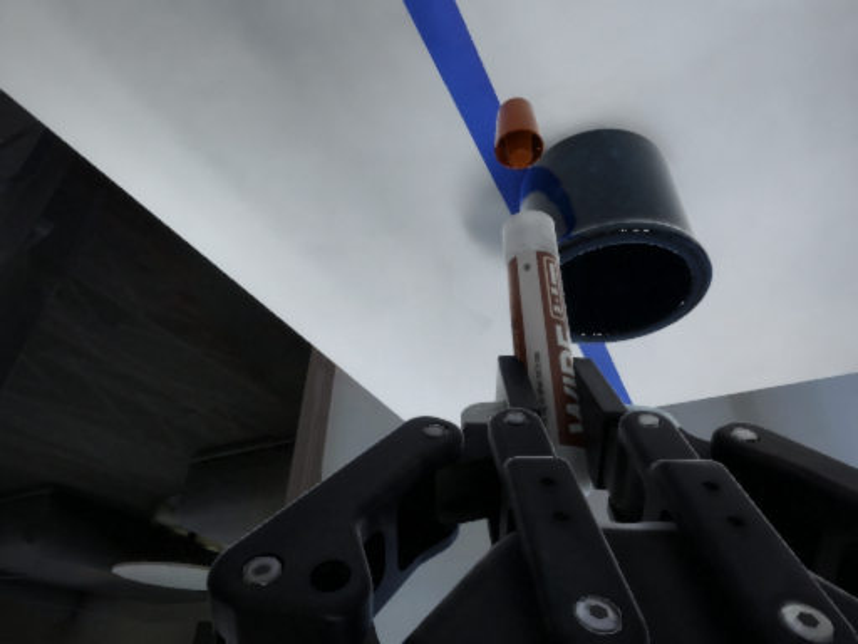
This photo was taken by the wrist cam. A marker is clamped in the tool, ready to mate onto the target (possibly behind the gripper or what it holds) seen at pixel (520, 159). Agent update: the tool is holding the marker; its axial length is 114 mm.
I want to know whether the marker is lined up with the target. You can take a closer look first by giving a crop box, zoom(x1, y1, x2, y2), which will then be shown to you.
zoom(380, 80, 620, 320)
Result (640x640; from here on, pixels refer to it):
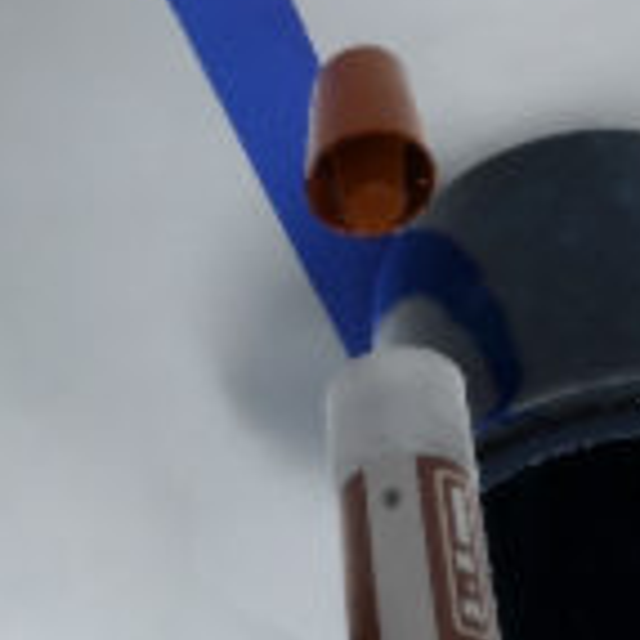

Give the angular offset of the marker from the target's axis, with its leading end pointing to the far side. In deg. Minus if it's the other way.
-5

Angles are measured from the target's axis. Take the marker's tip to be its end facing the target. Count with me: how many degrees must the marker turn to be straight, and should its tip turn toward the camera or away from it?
5 degrees, away from the camera.

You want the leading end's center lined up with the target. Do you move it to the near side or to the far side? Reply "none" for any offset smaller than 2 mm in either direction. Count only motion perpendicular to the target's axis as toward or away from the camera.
Near side

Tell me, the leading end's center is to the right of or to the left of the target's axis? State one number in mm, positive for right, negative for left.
0.3

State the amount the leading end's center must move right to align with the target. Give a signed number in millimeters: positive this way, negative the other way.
-0.3
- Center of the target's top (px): [373, 210]
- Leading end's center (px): [393, 392]
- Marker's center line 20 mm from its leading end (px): [408, 516]
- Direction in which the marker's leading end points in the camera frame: [0.00, -0.86, 0.51]
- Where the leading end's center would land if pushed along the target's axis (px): [378, 236]
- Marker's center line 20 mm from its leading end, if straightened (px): [405, 508]
